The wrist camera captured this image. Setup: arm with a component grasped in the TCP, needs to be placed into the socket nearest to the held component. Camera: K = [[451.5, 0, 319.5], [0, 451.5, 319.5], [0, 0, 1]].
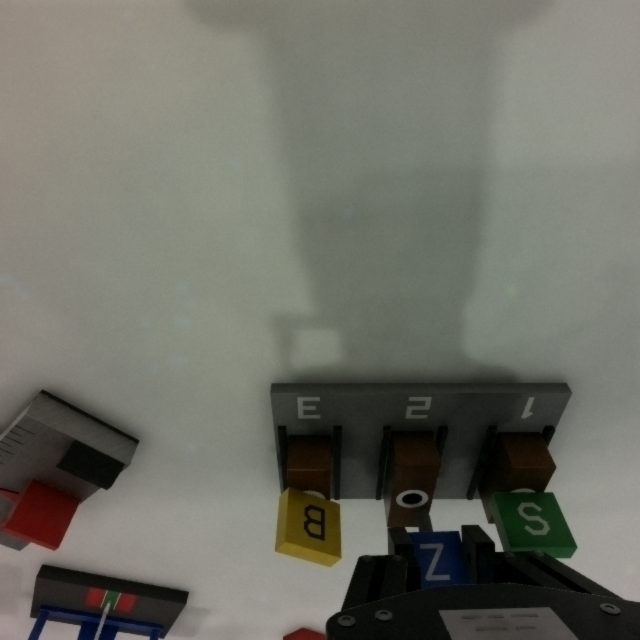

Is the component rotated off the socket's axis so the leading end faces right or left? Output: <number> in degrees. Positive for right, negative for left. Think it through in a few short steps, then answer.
Leading end at (422, 510)
20 mm back along its center line: (431, 558)
If it were straight, that would be at (430, 556)
The difference has a component of 0.6 px right
At about 2.44 px/mm, that's 0.6 / 2.44 = 0.2 mm
Its tail end leans asin(0.2 / 20) = 1° that way, so its leading end points left
Answer: -1
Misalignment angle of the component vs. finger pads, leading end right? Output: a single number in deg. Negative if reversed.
0
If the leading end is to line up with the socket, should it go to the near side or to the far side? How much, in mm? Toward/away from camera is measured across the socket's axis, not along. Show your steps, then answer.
Leading end at (422, 510), socket at (412, 498)
Gap along the axis ≈ 0.9 mm
Pushed straight in, it lands at (421, 509)
Its miss has a component of 11.2 px to the far side
Scale that way ≈ 1.23 px/mm
Offset = 11.2 / 1.23 = 9.1 mm
Answer: near side, 9.1 mm
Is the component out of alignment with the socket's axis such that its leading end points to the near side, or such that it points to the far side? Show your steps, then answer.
Leading end at (422, 510)
20 mm back along its center line: (431, 558)
If it were straight, that would be at (430, 556)
The difference has a component of 2.0 px to the far side
At about 1.15 px/mm, that's 2.0 / 1.15 = 1.7 mm
Its tail end leans asin(1.7 / 20) = 5° that way, so its leading end points to the near side
Answer: near side
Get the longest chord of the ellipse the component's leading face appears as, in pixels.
12 px
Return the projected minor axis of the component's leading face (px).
5 px
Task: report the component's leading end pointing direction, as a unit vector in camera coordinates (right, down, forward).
[-0.02, -0.66, 0.75]
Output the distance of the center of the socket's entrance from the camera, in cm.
21.8 cm
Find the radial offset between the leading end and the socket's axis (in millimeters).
9.7 mm
